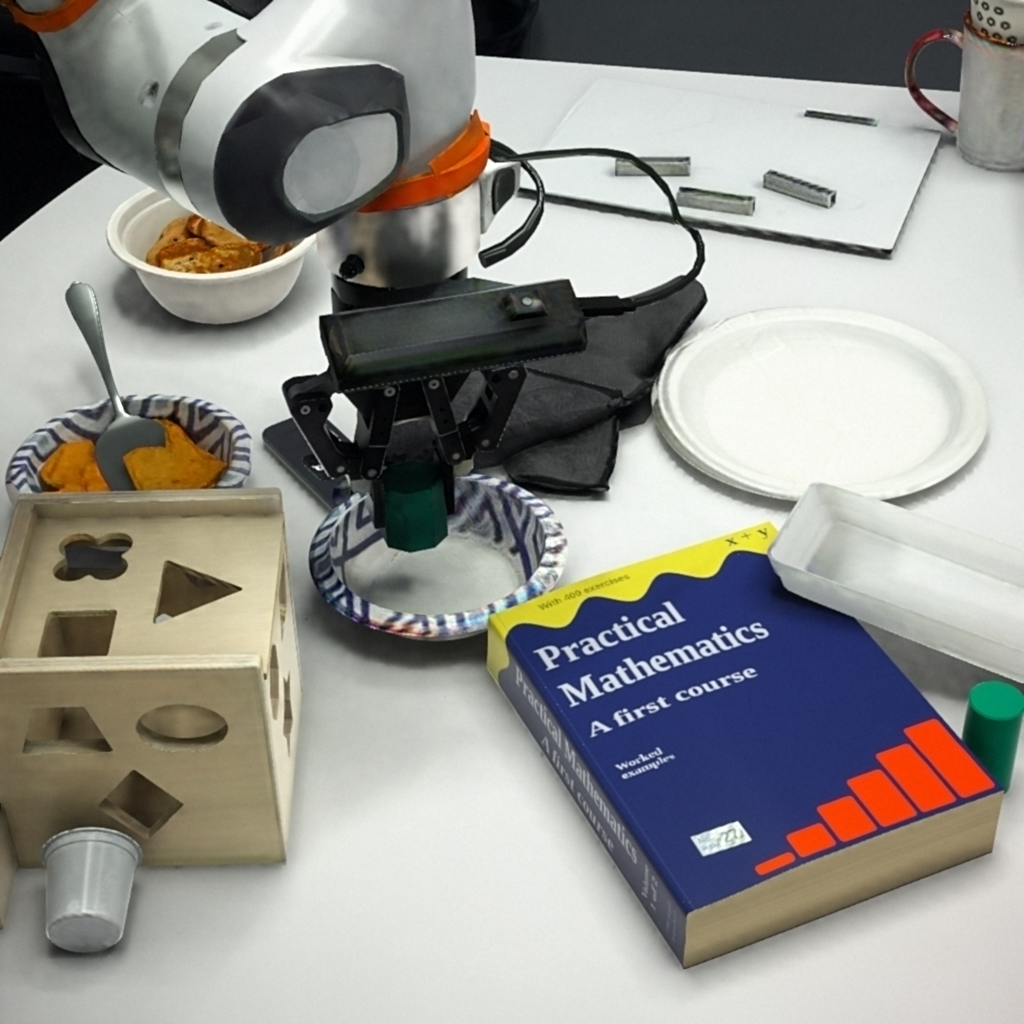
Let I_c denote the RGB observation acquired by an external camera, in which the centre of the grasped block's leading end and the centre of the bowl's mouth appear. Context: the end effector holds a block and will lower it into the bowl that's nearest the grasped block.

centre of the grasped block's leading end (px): (415, 535)
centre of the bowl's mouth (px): (437, 544)
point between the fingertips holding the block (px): (411, 515)
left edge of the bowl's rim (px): (329, 550)
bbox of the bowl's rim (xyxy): [330, 479, 544, 614]
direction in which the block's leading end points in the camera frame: [0.06, 0.86, 0.50]
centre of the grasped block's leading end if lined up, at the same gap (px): (437, 539)
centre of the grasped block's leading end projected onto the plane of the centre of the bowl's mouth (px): (415, 539)

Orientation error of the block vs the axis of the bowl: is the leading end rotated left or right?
right

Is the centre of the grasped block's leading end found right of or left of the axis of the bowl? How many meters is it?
0.0130 m left

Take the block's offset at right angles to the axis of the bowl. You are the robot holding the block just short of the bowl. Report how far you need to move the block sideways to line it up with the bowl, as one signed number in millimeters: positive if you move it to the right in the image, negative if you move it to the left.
+13.0 mm

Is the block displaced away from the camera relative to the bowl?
Yes

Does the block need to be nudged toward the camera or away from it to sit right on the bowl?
Toward it

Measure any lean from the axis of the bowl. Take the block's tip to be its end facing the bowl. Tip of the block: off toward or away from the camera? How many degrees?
Toward, 8°

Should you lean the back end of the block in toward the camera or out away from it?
toward
